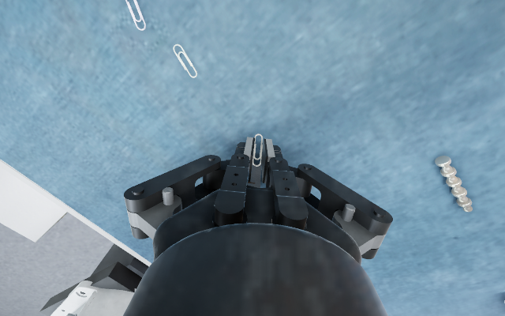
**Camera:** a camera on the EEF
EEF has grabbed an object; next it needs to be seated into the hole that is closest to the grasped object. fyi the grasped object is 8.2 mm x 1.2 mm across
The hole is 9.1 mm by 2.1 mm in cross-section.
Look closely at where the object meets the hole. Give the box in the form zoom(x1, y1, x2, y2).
zoom(200, 110, 300, 210)
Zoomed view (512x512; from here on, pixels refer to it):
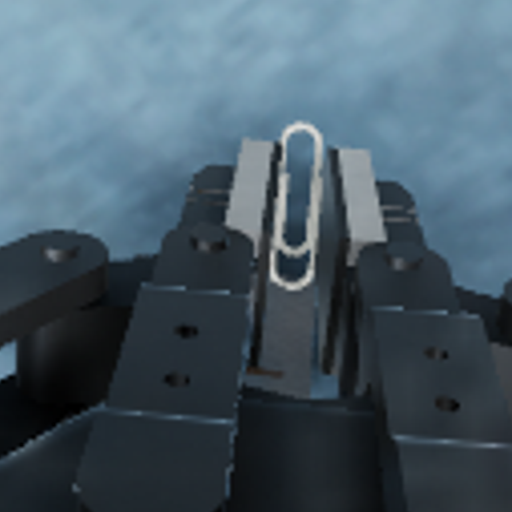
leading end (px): (289, 288)
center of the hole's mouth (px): (259, 371)
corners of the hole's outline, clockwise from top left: (234, 364), (284, 371), (284, 378), (233, 371)
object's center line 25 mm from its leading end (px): (304, 144)
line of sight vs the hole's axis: 54°
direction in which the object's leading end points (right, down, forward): [-0.09, 0.98, 0.19]
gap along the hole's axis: 18 mm
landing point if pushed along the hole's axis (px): (274, 373)
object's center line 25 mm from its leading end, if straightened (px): (312, 158)
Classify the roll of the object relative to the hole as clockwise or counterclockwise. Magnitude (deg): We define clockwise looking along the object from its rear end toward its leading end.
Can't tell exactly from this view: probably between 5° clockwise and 30° counterclockwise. I'd look again from closer, or from another side.
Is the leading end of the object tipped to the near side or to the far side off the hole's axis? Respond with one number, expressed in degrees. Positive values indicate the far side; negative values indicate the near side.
-19
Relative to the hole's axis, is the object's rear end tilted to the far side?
yes
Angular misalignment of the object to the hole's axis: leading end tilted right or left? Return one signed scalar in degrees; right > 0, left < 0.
4
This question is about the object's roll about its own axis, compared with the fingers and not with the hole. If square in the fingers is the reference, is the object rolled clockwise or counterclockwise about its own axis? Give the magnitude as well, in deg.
Can't tell exactly from this view: probably between 6° clockwise and 29° counterclockwise. A closer look or another angle would help.
